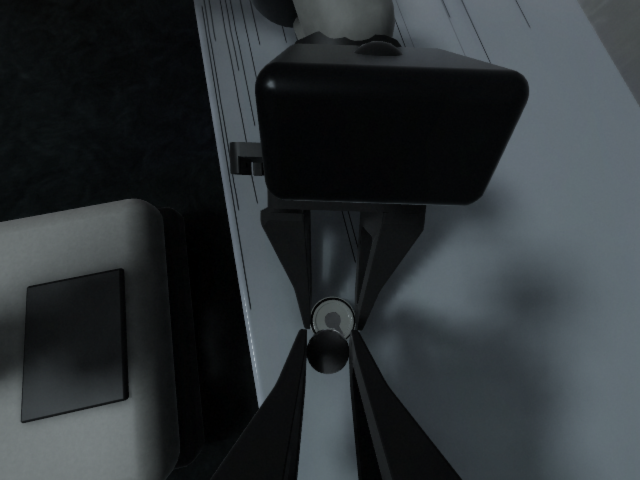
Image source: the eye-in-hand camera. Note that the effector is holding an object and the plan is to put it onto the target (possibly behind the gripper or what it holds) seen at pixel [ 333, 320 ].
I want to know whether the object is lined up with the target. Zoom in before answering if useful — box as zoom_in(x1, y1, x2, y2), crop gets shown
zoom_in(250, 290, 380, 420)
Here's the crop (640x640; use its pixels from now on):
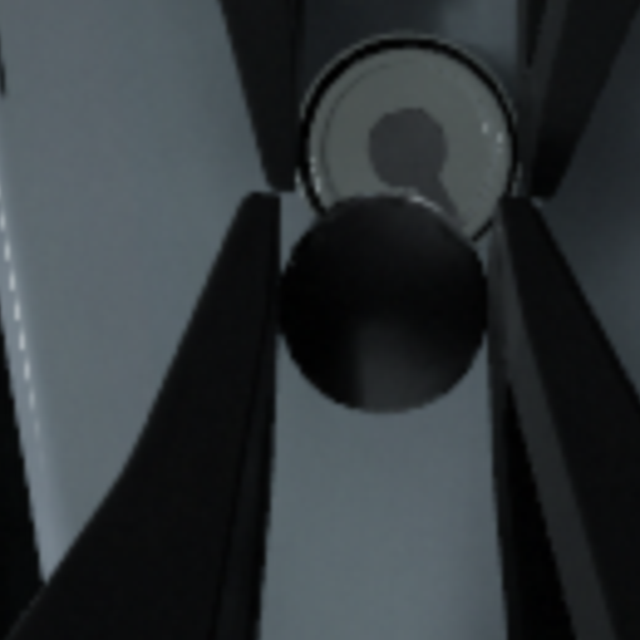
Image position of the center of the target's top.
[410, 151]
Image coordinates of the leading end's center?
[382, 296]
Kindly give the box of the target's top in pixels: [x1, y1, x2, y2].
[309, 48, 511, 259]
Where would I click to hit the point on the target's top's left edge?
[307, 151]
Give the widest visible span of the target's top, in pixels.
212 px
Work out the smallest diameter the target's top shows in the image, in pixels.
202 px
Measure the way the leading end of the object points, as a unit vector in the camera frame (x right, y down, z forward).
[-0.01, 0.11, 0.99]
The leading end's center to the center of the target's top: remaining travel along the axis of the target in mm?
Unclear from nearly end-on: probably 26 to 44 mm. A look from the side would help.
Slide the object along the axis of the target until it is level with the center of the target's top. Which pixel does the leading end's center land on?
[371, 250]
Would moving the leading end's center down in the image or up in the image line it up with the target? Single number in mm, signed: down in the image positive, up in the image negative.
-11.5
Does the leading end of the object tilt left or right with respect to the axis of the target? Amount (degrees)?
Hard to tell from this view: probably between 17° left and 28° right. A closer look or another angle would help.
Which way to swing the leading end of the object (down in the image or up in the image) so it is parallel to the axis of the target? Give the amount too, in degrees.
Hard to tell from this view: somewhere between 22° up and 21° down. I'd look again from closer, or from another side.
